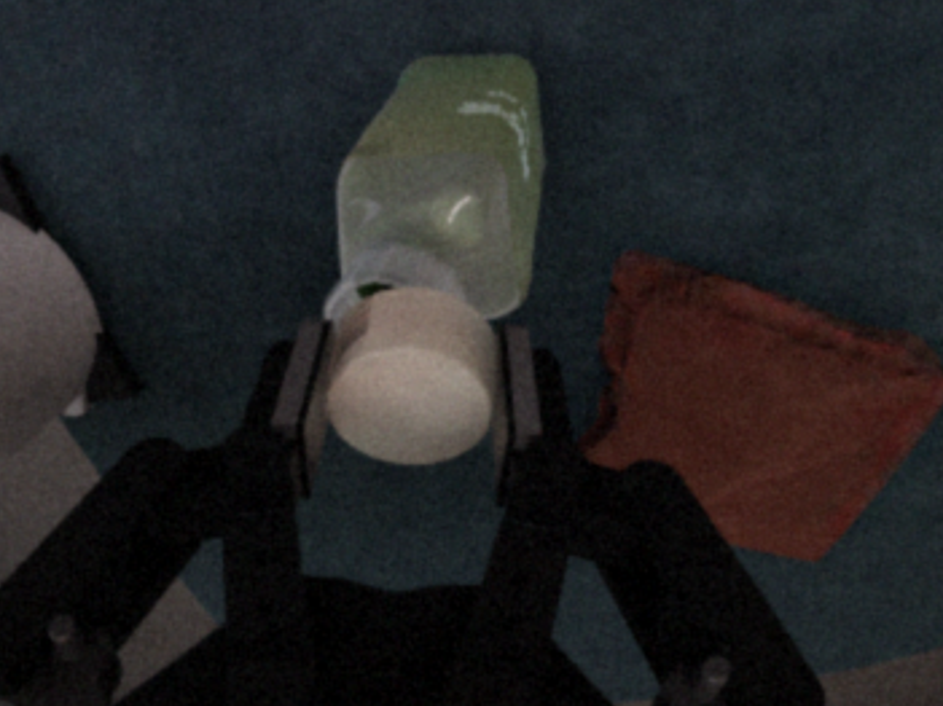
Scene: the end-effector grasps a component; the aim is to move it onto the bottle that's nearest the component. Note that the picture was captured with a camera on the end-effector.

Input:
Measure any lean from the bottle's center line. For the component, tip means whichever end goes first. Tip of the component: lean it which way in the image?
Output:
Right

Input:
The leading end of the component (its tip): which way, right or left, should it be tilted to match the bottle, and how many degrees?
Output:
Right, 11.5°
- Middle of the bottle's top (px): [387, 334]
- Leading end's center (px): [415, 351]
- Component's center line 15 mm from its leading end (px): [410, 396]
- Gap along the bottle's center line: 3.9 mm
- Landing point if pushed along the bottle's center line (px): [419, 342]
